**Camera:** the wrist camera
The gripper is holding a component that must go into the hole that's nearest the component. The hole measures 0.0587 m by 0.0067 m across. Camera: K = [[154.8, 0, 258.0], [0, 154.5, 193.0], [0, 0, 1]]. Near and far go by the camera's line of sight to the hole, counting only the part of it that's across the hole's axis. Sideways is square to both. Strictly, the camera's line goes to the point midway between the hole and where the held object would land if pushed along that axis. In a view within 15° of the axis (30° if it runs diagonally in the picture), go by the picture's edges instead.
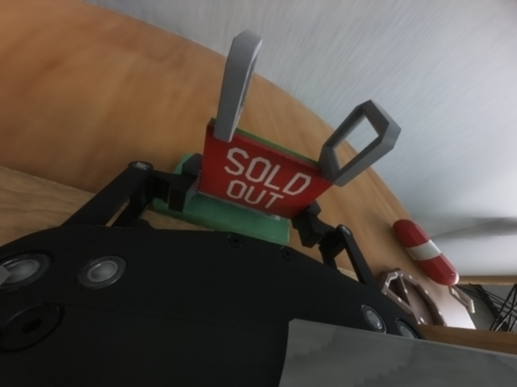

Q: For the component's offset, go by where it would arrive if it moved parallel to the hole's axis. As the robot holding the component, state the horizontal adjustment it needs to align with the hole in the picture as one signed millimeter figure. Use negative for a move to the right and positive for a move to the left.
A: +7.3 mm
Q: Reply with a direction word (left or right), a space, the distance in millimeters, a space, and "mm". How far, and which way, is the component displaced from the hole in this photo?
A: right 7.3 mm
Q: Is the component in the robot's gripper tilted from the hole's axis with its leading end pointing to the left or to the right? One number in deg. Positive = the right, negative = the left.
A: 2
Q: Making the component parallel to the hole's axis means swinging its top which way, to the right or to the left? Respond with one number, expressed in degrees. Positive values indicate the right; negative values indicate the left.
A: 2
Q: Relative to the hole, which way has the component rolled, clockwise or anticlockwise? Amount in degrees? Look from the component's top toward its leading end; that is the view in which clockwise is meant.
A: 1° anticlockwise
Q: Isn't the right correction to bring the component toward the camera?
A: No
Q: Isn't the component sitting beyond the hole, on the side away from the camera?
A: No
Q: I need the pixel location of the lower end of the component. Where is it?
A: [248, 202]
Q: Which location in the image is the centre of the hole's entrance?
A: [235, 200]
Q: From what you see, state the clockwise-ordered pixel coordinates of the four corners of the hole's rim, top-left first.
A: [192, 180], [275, 210], [275, 218], [187, 189]
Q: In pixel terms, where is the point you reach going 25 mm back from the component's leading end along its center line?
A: [264, 176]
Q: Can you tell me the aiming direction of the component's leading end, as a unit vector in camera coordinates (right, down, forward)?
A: [-0.36, 0.55, 0.75]
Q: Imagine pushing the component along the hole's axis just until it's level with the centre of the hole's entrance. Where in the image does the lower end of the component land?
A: [243, 208]
